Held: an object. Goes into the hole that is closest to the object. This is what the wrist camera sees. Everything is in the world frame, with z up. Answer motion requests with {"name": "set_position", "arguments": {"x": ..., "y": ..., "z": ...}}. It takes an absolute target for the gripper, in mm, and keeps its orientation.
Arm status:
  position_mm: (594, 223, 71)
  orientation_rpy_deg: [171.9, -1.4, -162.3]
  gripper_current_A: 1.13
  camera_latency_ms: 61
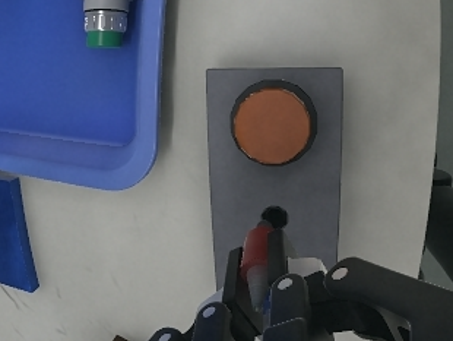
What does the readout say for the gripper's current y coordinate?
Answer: 223

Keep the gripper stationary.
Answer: {"name": "set_position", "arguments": {"x": 594, "y": 223, "z": 71}}
